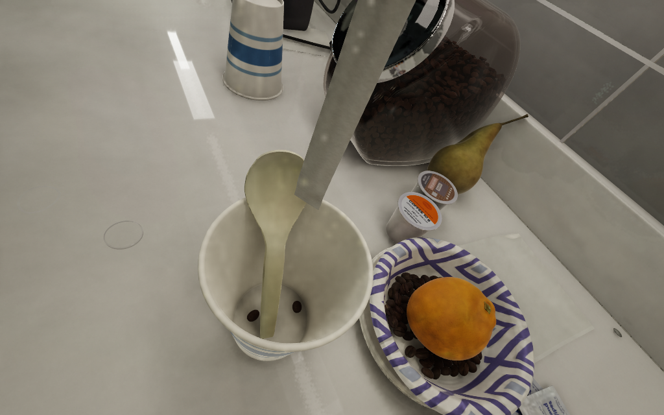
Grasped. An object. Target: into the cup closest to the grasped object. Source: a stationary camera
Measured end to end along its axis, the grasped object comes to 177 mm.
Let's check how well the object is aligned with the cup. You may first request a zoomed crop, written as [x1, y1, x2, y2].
[150, 70, 460, 380]
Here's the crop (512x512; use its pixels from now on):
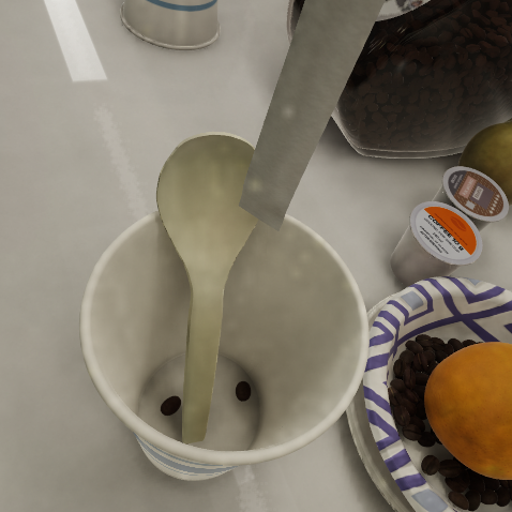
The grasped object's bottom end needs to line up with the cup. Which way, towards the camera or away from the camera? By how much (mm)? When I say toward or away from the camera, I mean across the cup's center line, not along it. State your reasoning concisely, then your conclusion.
Leading end at [258, 218], cup at [236, 307]
Gap along the axis ≈ 34.9 mm
Pushed straight in, it lands at [236, 284]
Its miss has a component of 21.2 px away from the camera
Scale that way ≈ 2.77 px/mm
Offset = 21.2 / 2.77 = 7.7 mm
So: 7.7 mm towards
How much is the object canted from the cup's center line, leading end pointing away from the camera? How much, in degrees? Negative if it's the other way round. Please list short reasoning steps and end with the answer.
Leading end at [258, 218]
50 mm back along its center line: [325, 55]
If it were straight, that would be at [313, 52]
The difference has a component of 2.1 px away from the camera
At about 2.82 px/mm, that's 2.1 / 2.82 = 0.7 mm
Its top leans asin(0.7 / 50) = 1° that way, so its leading end points towards the camera
So: -1
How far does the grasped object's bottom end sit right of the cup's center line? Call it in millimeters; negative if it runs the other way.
-2.4
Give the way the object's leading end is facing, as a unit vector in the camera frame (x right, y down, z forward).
[-0.32, 0.59, 0.74]
